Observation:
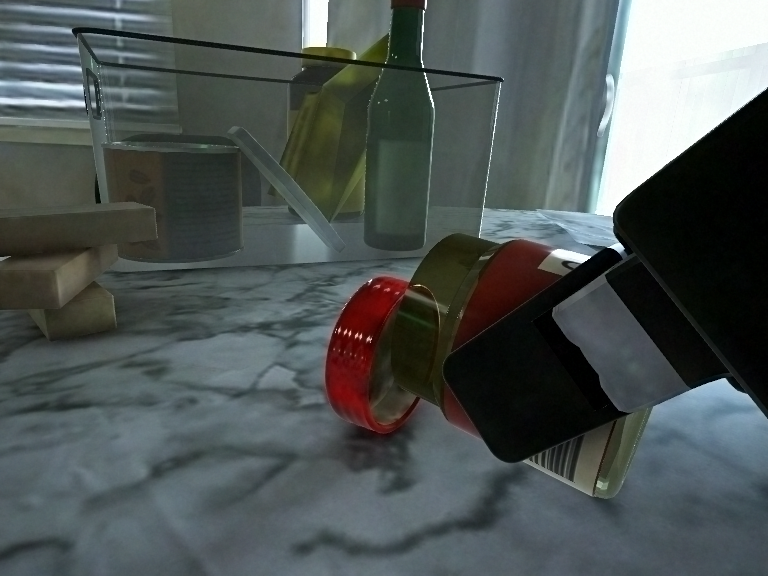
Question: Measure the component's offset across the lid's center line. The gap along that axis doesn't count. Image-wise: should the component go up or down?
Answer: Down

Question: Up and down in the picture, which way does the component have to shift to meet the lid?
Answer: Down

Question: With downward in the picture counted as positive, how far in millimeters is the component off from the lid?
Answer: -14 mm

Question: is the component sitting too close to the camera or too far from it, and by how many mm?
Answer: too close to the camera, 19 mm

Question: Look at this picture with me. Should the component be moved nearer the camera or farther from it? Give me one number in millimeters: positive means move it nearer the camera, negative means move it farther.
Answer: -19 mm

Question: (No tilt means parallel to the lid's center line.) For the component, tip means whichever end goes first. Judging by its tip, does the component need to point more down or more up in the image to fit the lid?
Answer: down
